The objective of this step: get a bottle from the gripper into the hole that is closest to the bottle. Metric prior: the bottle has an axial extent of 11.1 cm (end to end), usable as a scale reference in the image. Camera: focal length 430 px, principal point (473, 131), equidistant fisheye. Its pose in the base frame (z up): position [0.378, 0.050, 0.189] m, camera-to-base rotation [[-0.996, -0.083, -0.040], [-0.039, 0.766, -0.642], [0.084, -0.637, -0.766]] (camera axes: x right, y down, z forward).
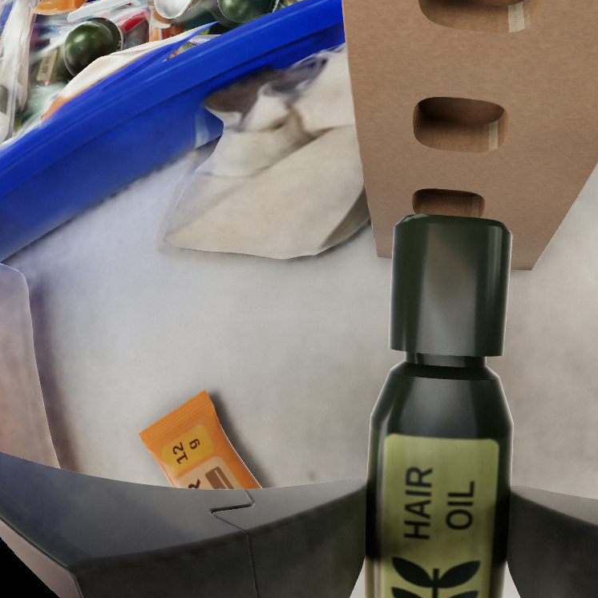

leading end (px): (453, 226)
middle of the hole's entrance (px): (459, 126)
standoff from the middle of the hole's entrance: 36 mm
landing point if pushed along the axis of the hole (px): (463, 95)
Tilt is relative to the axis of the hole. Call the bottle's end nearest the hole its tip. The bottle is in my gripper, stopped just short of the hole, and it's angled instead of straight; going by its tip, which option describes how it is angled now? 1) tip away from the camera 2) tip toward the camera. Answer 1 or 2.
2
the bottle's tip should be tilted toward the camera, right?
no
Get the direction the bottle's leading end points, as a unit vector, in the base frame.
[0.01, -0.97, 0.25]
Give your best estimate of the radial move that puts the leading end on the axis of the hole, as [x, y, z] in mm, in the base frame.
[0.1, 0.0, -12.0]
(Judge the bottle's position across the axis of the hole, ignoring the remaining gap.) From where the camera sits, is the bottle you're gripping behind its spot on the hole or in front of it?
In front
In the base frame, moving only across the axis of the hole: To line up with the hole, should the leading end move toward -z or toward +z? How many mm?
-z, 12 mm
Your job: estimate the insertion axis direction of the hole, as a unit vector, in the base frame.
[0.00, -1.00, 0.00]
